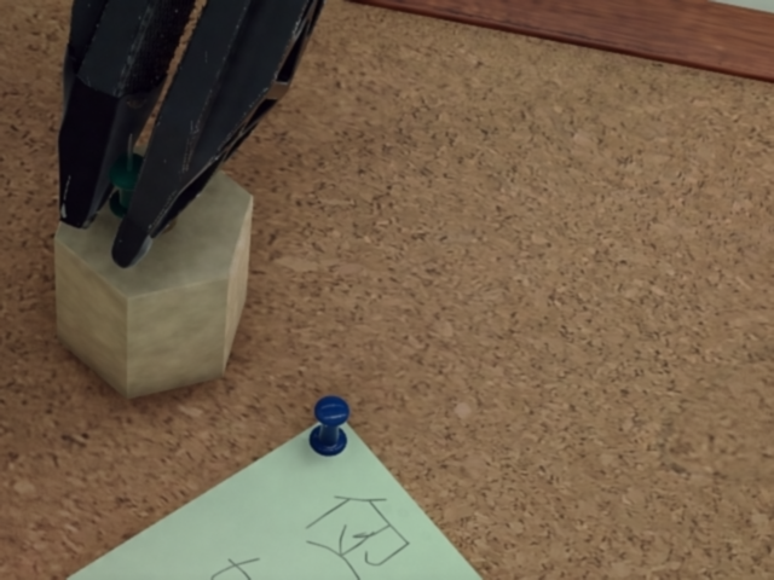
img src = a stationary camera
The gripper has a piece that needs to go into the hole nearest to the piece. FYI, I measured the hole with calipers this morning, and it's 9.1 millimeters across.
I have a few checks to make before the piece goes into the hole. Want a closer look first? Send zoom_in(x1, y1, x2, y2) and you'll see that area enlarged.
zoom_in(40, 120, 240, 320)
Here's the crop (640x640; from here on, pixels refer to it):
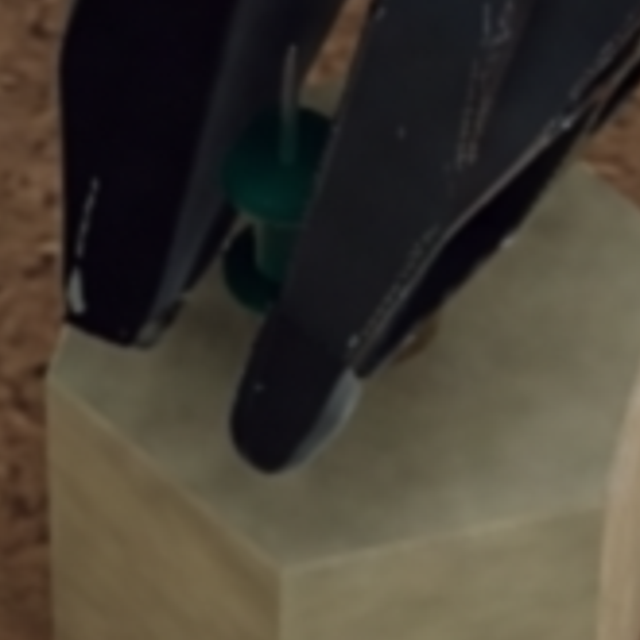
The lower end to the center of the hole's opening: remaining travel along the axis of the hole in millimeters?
8.2 mm
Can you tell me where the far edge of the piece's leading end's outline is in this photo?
[282, 229]
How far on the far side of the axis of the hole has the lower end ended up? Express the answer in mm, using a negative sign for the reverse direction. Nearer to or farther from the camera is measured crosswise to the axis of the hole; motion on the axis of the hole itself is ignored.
-3.8
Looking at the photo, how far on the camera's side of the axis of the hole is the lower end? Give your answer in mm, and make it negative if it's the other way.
3.8
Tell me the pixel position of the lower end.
[281, 278]
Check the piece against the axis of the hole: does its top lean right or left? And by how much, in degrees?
Right, 1°
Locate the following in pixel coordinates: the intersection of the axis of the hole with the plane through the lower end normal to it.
[369, 227]
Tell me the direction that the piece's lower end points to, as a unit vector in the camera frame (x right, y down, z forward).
[-0.11, 0.52, 0.85]
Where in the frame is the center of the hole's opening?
[367, 306]
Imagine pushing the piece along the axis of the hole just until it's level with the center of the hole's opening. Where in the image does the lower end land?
[280, 357]
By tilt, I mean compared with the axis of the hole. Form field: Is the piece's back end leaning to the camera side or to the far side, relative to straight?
The back end leans 2° to the camera side.
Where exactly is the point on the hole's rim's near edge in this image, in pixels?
[366, 369]
